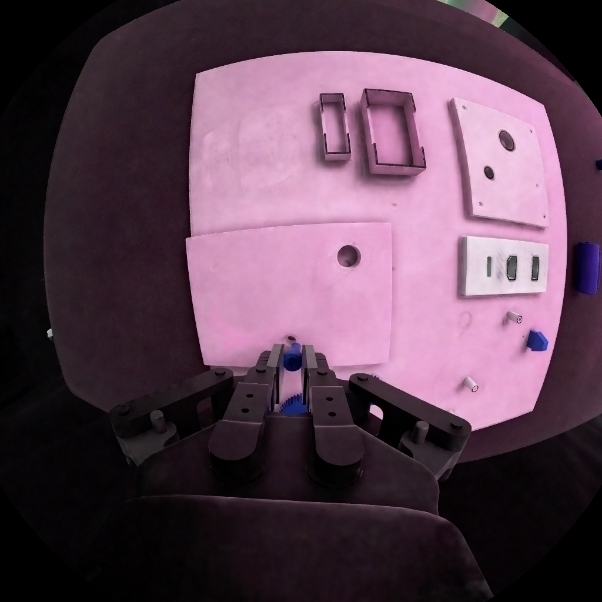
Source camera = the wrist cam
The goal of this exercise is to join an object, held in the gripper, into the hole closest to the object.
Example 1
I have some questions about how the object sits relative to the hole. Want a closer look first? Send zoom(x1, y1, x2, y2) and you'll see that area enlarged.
zoom(240, 310, 340, 410)
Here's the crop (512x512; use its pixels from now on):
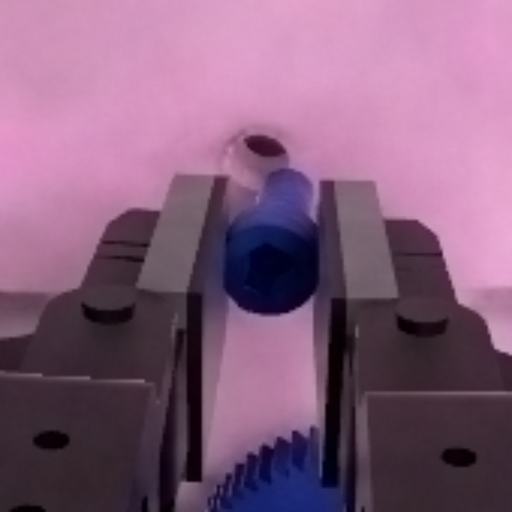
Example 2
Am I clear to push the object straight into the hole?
Not yet. Swing the object's tail end 3° farther from the camera, pivoting on its leading end. Shift the object 5.0 mm left and 1.0 mm closer to the camera. Then slide it straight in.
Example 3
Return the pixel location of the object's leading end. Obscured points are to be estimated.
(287, 193)
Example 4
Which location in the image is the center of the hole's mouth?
(259, 163)
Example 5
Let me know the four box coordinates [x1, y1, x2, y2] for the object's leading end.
[259, 167, 315, 219]
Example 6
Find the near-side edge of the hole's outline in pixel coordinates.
(266, 137)
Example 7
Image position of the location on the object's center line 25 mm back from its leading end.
(269, 265)
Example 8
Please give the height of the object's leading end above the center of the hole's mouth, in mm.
5.3 mm
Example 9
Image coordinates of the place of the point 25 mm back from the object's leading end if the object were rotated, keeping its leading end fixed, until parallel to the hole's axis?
(267, 276)
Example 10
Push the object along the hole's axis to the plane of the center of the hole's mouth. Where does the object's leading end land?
(290, 178)
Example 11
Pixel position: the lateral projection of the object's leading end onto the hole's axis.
(254, 177)
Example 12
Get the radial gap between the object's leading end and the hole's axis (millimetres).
5.1 mm
